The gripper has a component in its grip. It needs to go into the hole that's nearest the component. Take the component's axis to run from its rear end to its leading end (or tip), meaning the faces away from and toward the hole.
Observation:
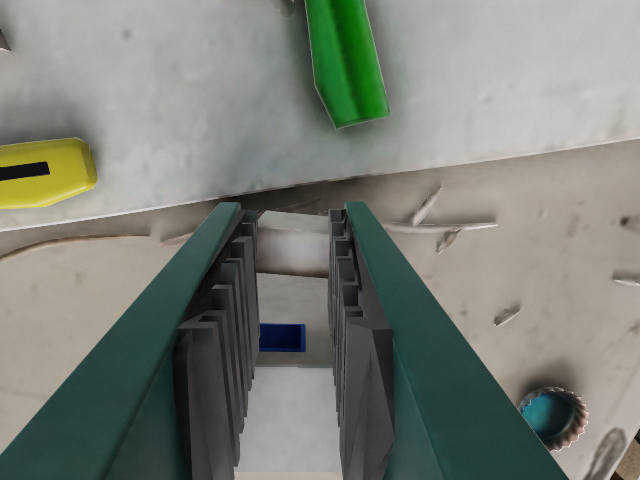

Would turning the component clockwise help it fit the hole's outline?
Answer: No.
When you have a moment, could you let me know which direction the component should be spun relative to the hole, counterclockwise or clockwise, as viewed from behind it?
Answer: Counterclockwise
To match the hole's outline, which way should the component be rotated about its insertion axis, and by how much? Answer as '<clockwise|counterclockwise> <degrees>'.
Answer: counterclockwise 9
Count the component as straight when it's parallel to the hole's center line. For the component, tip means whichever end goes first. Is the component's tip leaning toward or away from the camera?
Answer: It's leaning away from the camera.
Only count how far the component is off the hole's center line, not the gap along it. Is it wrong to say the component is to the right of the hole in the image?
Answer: No
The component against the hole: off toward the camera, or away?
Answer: toward the camera
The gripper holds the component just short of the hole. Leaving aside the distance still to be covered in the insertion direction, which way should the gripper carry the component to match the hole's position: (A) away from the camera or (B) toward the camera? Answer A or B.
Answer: A
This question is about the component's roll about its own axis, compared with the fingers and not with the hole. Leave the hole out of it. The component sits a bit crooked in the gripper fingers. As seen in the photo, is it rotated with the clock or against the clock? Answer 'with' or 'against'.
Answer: with
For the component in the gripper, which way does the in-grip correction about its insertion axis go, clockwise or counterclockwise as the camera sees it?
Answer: counterclockwise
